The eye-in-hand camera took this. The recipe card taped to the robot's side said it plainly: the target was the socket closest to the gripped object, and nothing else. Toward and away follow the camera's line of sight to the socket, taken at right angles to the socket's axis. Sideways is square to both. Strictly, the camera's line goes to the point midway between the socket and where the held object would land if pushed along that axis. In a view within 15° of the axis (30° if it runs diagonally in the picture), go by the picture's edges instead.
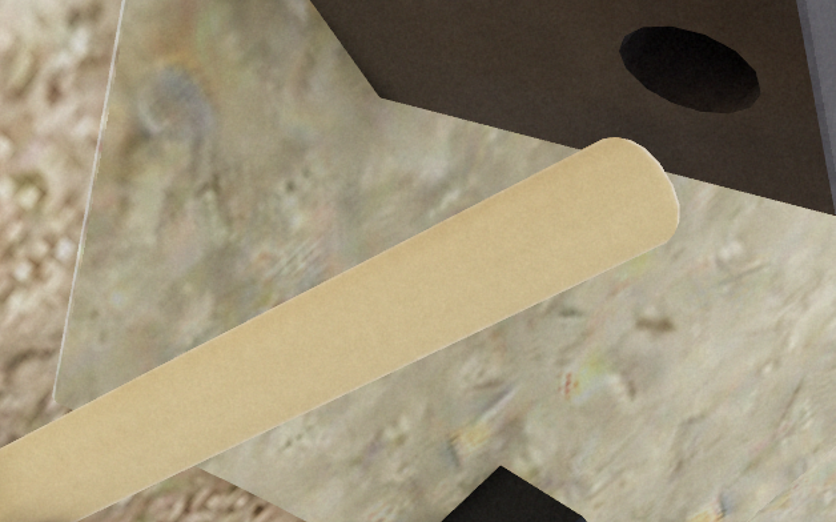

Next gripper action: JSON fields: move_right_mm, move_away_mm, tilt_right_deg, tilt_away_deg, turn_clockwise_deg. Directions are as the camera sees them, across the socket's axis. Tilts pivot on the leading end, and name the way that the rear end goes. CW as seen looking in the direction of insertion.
{"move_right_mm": -5.2, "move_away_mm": 3.3, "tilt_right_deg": 23, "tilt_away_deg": -2, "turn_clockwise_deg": 0}

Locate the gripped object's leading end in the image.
(647, 183)

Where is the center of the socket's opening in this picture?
(686, 71)

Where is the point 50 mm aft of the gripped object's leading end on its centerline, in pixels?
(247, 392)

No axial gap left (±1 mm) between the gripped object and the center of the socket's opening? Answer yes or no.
no

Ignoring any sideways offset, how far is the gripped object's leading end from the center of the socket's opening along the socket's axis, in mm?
13 mm

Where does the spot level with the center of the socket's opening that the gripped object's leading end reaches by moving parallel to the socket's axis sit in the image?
(745, 79)

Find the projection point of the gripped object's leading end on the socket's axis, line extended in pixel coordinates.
(596, 169)

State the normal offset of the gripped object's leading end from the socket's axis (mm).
6 mm
